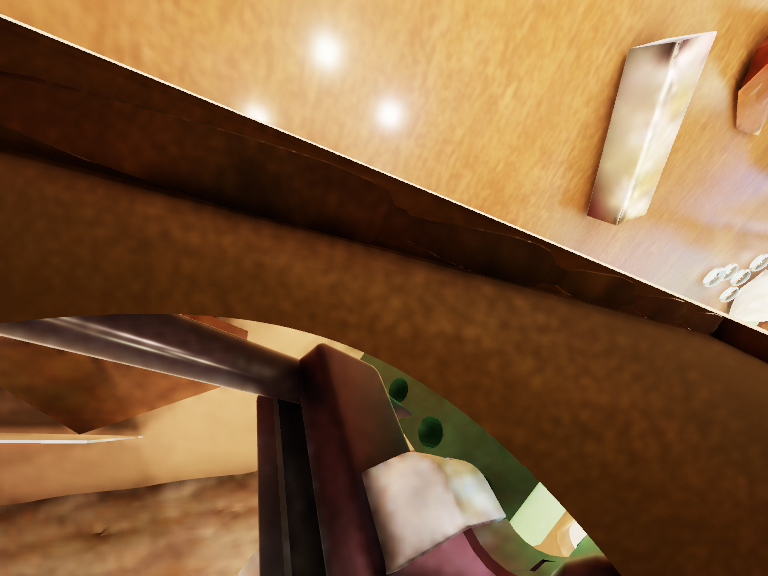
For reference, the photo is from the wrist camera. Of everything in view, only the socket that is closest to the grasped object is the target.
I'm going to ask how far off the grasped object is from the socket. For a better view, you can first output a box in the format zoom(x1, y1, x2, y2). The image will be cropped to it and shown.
zoom(360, 370, 460, 470)
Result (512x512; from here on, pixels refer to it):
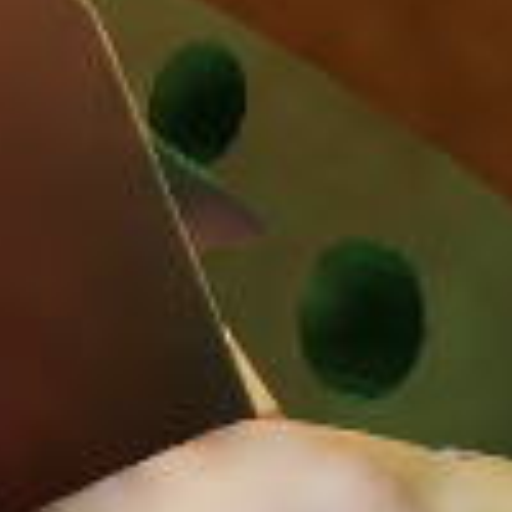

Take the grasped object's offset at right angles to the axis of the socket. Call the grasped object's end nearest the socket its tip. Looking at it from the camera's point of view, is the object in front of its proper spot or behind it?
behind

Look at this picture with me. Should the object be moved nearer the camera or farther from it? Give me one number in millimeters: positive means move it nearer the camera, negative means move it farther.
+3 mm
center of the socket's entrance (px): (359, 316)
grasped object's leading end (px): (254, 228)
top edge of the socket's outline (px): (374, 236)
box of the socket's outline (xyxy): [298, 235, 424, 402]
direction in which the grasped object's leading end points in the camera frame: [0.58, 0.46, 0.68]
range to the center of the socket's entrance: 10.8 cm
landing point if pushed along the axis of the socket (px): (336, 254)
